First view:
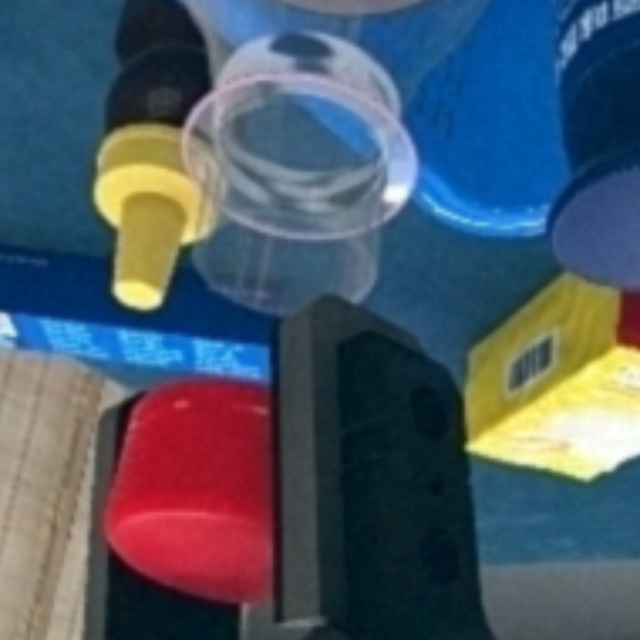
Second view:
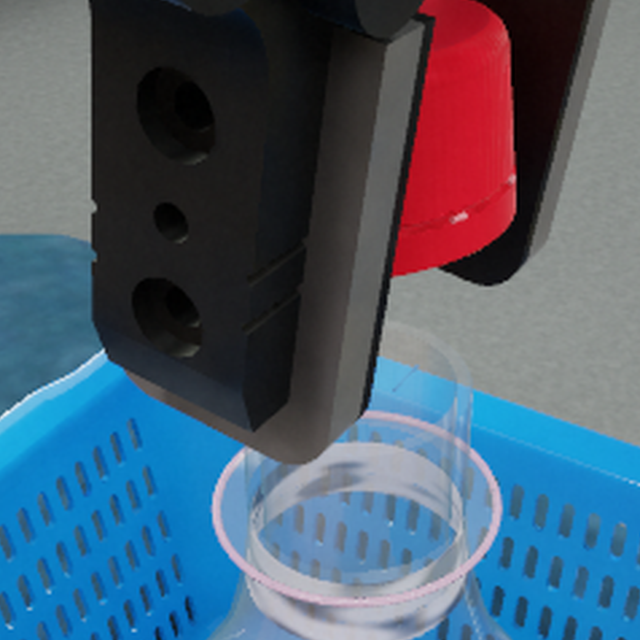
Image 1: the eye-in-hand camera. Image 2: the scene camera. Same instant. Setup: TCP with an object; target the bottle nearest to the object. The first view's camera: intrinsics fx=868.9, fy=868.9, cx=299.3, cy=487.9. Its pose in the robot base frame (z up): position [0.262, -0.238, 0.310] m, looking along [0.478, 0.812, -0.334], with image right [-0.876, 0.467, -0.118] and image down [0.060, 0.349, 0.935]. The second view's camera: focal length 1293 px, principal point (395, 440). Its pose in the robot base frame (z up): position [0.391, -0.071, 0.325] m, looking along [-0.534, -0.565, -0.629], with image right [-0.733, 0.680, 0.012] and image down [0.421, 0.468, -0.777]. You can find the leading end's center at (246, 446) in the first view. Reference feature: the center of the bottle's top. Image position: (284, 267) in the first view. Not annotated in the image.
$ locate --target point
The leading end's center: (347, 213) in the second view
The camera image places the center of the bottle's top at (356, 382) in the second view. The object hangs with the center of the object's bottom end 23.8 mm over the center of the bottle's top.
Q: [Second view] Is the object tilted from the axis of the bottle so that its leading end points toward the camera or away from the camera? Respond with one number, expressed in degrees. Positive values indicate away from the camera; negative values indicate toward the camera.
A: -8
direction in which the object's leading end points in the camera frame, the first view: [0.16, -0.87, 0.47]
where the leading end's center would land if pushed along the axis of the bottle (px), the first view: (270, 291)
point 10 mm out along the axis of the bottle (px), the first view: (274, 332)
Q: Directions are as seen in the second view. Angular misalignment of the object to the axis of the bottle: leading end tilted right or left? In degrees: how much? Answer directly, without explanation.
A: 4° right
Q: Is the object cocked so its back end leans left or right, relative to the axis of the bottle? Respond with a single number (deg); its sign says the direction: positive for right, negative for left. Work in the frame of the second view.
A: -4
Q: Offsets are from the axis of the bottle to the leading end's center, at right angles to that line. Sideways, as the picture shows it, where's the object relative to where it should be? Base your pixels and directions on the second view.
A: Too far left
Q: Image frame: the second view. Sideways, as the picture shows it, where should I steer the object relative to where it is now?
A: Further right
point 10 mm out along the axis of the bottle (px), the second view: (355, 302)
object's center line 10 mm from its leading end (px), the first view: (231, 513)
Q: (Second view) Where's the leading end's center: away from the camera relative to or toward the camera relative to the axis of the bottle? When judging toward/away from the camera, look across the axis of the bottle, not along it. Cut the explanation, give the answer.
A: toward
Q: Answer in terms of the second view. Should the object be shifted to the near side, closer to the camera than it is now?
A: No
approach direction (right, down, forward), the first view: [0.12, -0.94, 0.33]
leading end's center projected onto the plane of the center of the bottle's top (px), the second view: (350, 419)
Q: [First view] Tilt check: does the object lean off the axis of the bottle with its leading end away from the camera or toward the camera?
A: away
